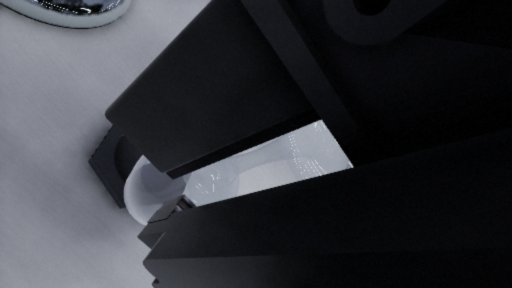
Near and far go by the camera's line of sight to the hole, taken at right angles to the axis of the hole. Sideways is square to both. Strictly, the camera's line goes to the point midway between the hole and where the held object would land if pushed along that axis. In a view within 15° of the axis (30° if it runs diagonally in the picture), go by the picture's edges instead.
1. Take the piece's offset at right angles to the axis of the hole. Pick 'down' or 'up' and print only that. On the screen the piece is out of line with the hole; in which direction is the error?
down
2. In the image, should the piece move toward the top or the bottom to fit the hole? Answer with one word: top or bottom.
top
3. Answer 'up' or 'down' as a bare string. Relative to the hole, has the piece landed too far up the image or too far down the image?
down
